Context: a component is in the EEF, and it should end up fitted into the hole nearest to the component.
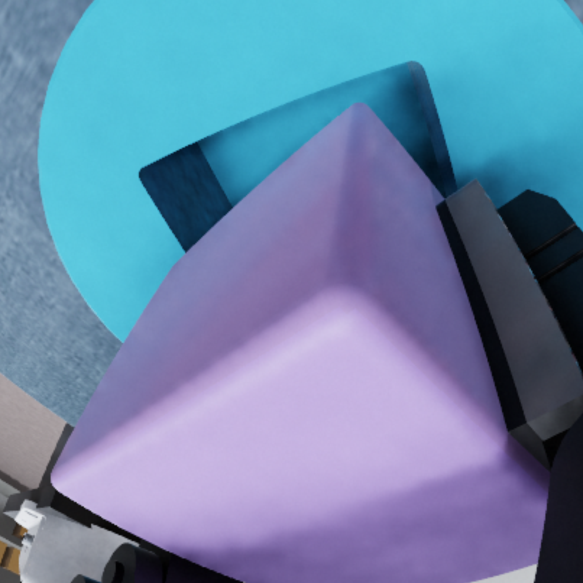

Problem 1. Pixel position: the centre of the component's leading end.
(348, 285)
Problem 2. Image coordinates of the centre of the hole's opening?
(323, 247)
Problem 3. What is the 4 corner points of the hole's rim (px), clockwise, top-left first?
(134, 171), (421, 57), (483, 314), (264, 366)
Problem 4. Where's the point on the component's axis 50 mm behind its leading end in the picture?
(325, 544)
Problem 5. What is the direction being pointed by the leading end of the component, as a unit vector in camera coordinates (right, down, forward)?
[0.09, -0.56, 0.82]
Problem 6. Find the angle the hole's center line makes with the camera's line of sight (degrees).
34°
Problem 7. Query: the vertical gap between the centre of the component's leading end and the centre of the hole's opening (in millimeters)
4.4 mm
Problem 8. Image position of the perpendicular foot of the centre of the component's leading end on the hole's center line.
(322, 260)
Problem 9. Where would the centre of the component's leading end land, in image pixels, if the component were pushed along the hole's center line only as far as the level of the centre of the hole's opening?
(348, 271)
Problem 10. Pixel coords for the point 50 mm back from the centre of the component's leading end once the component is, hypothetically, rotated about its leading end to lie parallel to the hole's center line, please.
(343, 551)
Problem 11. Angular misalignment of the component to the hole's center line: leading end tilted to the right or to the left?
Right
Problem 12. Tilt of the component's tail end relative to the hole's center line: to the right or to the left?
Left
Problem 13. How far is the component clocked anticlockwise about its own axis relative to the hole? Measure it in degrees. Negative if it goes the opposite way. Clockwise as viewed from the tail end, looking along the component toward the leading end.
21
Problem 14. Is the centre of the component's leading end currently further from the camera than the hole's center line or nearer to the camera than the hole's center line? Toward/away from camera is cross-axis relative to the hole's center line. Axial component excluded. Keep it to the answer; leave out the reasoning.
Further
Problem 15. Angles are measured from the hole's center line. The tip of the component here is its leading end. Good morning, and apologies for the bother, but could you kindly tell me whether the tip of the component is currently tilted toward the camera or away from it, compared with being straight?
Away
